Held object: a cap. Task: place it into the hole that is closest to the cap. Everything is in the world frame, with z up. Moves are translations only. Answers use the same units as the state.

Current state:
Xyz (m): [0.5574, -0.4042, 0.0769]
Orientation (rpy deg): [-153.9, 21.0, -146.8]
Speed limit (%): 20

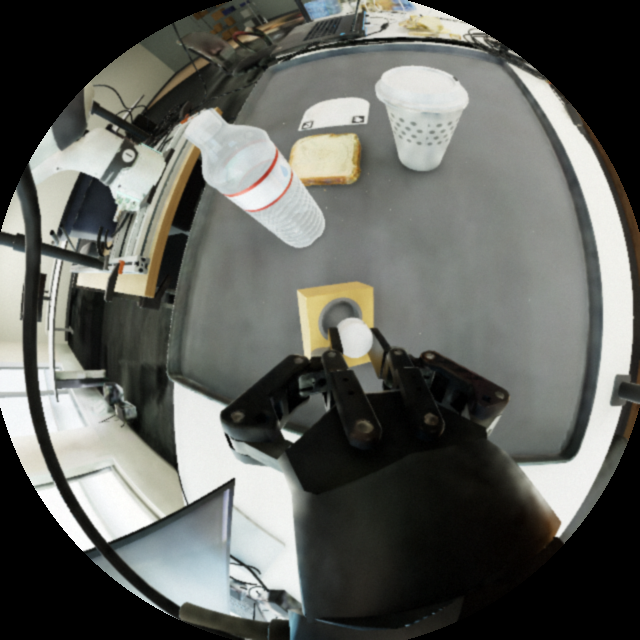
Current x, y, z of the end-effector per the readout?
[0.5574, -0.4042, 0.0769]
